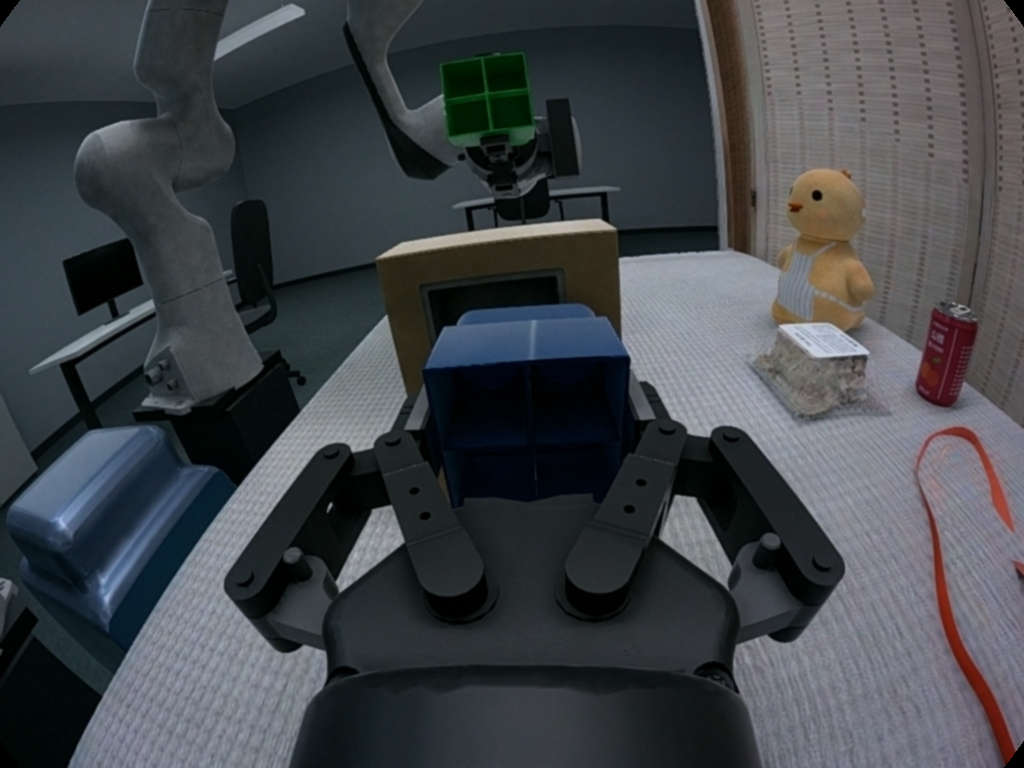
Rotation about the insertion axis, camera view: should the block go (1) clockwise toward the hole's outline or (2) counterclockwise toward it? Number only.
2
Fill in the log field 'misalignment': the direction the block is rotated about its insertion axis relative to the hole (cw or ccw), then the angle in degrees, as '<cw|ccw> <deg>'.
cw 2
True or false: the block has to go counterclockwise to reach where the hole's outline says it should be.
True.
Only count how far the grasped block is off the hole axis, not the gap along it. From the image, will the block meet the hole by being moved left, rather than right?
Yes
